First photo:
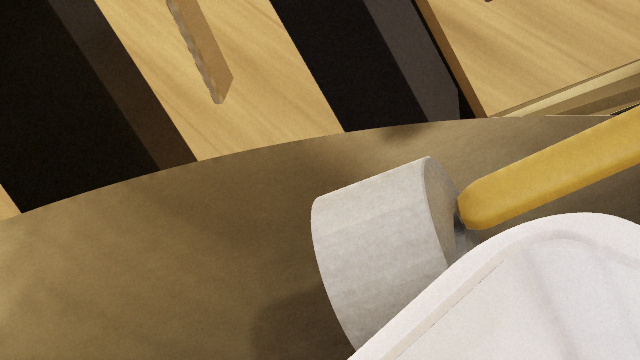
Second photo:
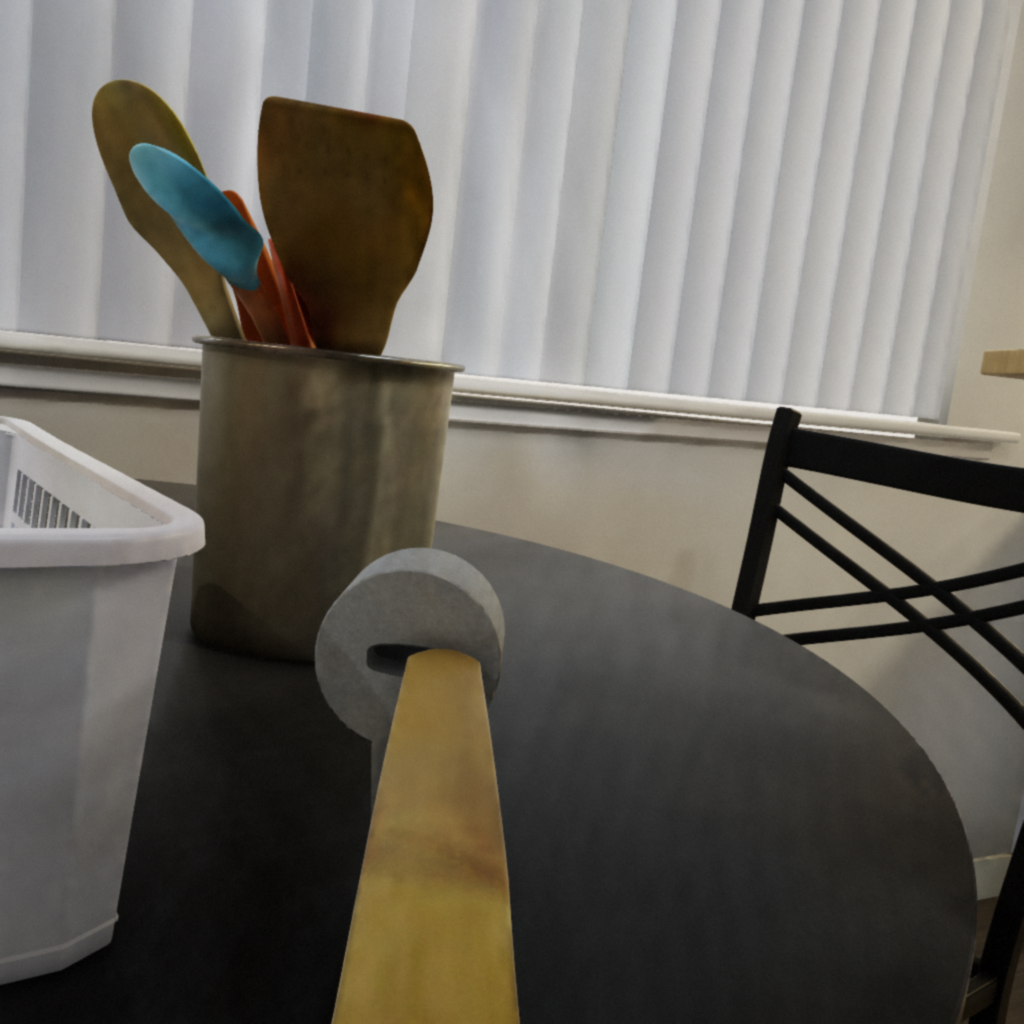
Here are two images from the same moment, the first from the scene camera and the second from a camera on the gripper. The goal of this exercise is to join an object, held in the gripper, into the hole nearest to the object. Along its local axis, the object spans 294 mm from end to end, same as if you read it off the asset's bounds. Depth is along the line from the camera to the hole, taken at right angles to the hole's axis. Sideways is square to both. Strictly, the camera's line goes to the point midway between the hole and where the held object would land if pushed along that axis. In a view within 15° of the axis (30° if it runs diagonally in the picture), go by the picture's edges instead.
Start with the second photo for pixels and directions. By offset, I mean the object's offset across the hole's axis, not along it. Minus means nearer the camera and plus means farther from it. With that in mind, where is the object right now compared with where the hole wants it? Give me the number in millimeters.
-4.7 mm
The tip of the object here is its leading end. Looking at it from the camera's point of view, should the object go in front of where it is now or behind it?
behind
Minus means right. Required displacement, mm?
9.2 mm
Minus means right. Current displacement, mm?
-9.2 mm
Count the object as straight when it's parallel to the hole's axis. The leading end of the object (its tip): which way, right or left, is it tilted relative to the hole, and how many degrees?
Left, 4°
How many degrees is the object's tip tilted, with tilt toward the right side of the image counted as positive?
-4°
